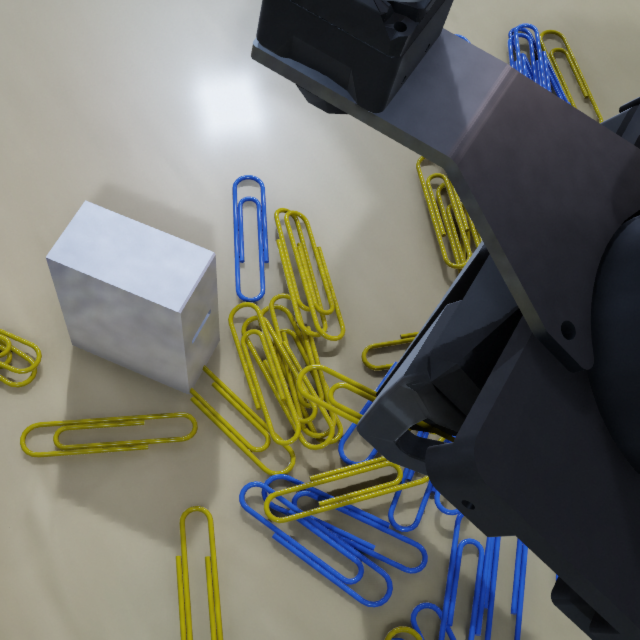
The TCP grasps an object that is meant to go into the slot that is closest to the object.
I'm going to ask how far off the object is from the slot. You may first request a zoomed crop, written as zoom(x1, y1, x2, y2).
zoom(50, 200, 380, 530)
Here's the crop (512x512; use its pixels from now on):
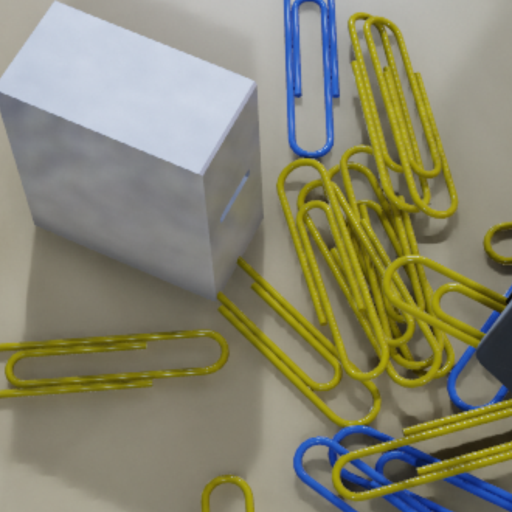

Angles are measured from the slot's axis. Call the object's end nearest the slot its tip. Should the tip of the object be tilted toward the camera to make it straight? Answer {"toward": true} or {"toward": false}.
{"toward": true}

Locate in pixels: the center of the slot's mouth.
[235, 195]

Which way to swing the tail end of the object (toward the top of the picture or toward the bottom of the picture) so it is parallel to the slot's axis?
up

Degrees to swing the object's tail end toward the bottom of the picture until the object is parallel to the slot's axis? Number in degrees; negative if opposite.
-4

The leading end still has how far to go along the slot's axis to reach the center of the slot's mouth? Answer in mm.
32 mm

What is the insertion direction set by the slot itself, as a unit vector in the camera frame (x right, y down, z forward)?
[-0.92, -0.37, 0.16]

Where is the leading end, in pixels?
[386, 269]

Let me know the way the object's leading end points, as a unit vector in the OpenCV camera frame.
[-0.88, -0.43, 0.21]

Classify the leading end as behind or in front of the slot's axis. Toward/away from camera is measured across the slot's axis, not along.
in front

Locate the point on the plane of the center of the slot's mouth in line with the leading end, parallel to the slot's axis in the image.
[223, 202]

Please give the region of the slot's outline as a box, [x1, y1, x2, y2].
[220, 169, 249, 222]
